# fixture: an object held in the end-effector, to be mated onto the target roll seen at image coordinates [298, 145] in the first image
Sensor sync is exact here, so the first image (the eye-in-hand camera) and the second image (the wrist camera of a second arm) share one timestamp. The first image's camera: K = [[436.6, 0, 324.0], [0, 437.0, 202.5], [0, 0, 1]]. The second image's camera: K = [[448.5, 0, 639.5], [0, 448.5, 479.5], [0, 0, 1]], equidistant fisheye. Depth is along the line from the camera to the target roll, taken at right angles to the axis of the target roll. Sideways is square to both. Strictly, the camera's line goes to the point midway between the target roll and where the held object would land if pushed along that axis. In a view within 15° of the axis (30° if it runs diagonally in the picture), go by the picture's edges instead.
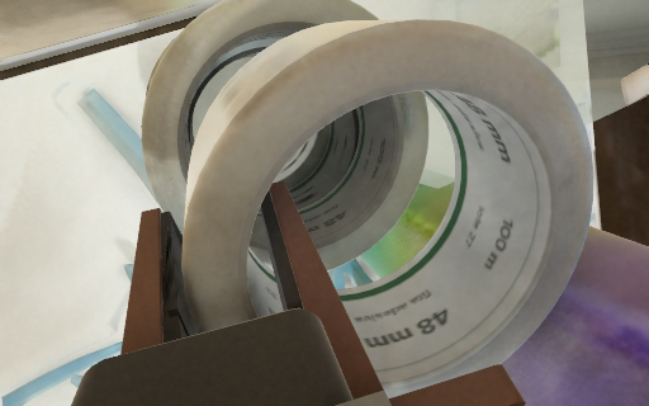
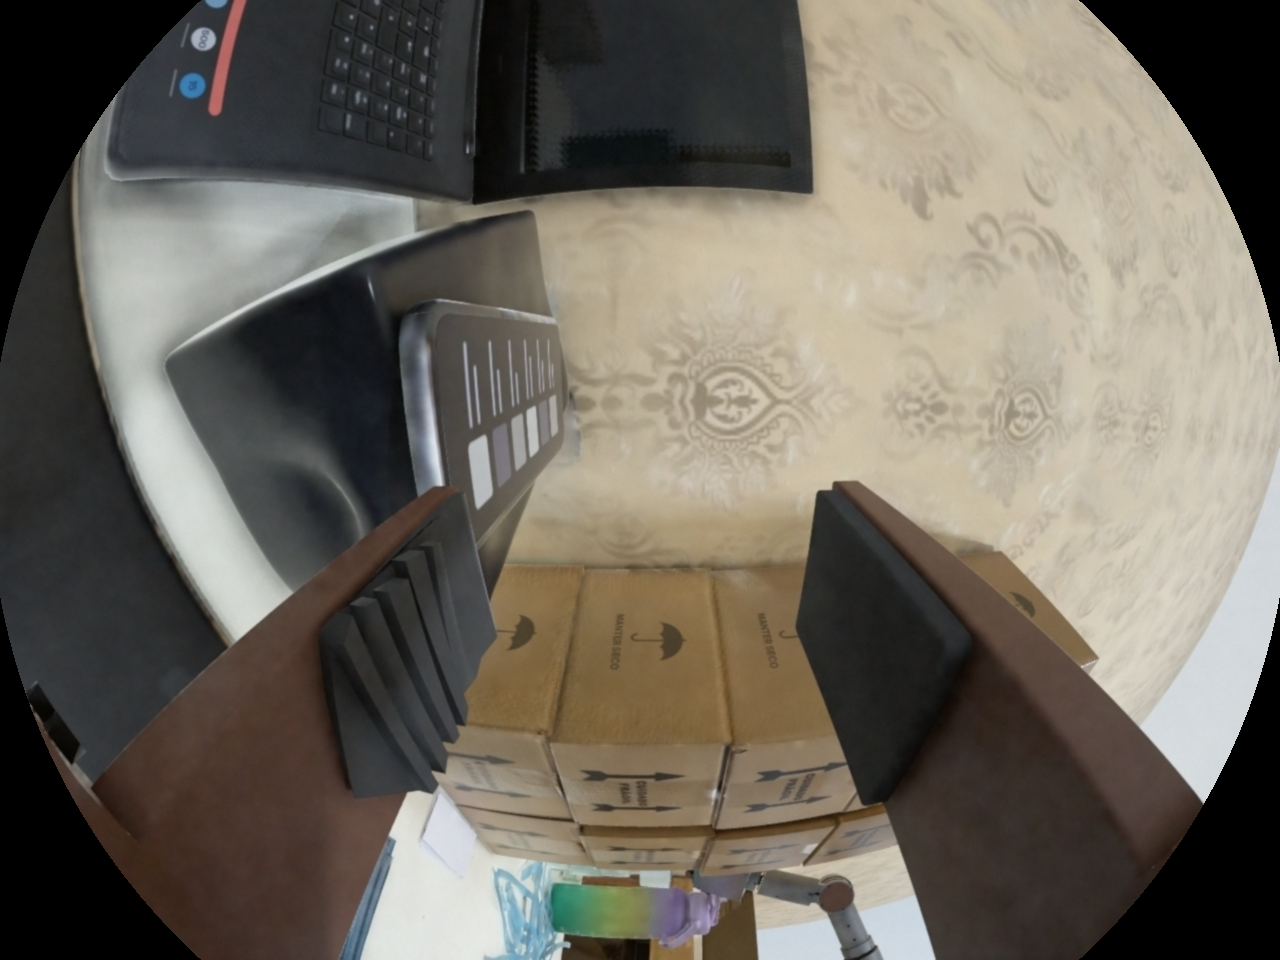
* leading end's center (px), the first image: (350, 189)
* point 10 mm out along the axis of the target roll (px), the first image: (303, 149)
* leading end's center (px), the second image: (644, 858)
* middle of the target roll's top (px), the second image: (630, 848)
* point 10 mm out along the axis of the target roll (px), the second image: (636, 848)
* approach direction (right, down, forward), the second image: [-1.00, 0.01, 0.05]
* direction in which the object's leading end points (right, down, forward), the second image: [-0.99, 0.00, 0.16]
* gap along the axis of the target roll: 22.7 mm
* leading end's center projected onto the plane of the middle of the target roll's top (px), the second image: (630, 857)
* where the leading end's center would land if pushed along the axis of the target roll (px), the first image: (332, 175)
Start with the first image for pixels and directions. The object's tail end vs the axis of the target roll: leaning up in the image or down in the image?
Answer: down
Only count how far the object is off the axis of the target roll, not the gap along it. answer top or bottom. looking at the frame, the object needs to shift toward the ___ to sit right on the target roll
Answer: top
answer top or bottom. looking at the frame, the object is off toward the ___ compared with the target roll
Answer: bottom
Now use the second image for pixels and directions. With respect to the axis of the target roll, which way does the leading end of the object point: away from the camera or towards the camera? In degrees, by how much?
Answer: away, 4°
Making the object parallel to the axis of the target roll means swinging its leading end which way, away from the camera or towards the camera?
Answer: towards
